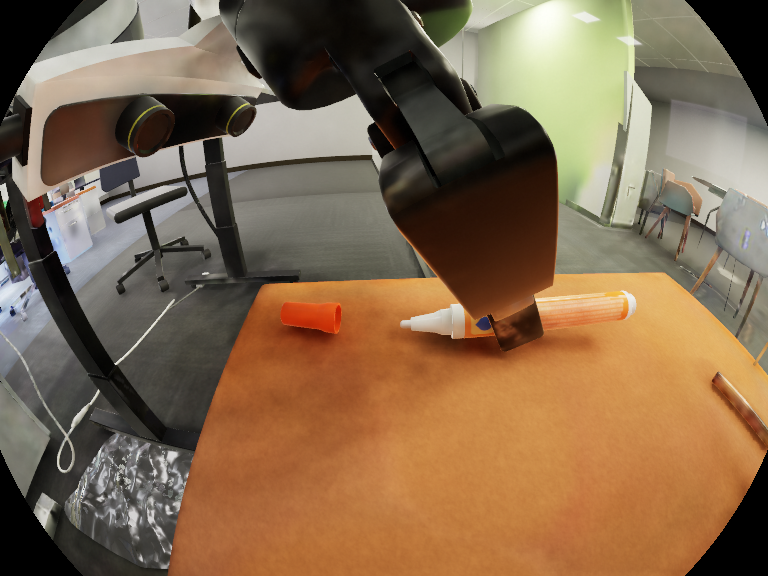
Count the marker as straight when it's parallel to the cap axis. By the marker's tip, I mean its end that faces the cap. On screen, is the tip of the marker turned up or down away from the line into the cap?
down

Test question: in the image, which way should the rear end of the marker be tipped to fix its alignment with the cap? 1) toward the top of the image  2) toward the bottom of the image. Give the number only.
2

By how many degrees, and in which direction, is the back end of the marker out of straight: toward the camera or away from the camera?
4°, toward the camera
